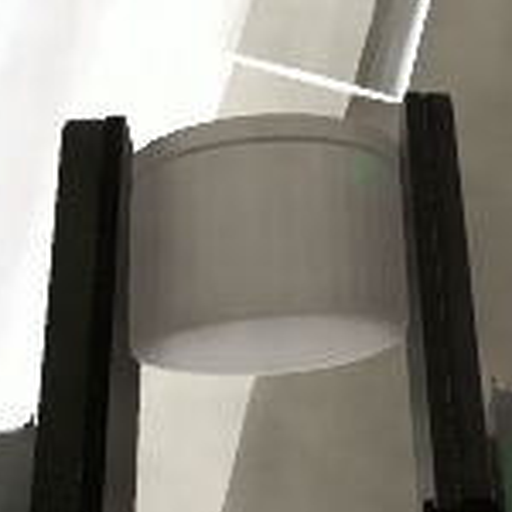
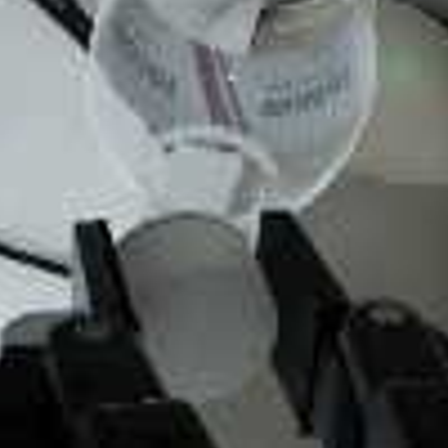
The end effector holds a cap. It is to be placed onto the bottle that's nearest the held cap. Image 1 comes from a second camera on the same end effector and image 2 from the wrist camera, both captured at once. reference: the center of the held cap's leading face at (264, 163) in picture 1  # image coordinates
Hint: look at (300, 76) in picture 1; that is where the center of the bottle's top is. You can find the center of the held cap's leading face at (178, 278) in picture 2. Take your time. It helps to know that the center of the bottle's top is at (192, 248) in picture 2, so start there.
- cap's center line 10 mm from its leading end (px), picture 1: (268, 261)
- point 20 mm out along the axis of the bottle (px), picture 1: (249, 267)
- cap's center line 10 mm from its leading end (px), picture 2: (189, 311)
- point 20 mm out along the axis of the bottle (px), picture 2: (172, 338)
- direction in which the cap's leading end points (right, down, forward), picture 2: [-0.04, -0.40, 0.91]
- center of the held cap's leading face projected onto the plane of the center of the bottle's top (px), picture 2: (188, 237)
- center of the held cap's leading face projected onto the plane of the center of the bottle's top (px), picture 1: (289, 72)
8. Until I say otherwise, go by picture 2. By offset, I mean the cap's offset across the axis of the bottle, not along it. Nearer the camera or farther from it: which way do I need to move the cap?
Farther from it.
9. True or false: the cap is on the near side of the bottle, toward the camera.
True
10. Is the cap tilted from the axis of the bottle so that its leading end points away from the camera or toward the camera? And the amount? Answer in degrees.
22 deg away
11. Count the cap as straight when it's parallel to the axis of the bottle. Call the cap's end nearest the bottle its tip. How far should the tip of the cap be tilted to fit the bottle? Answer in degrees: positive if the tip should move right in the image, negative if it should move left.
+17°
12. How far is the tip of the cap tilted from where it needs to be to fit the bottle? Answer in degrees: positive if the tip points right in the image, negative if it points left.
-17°
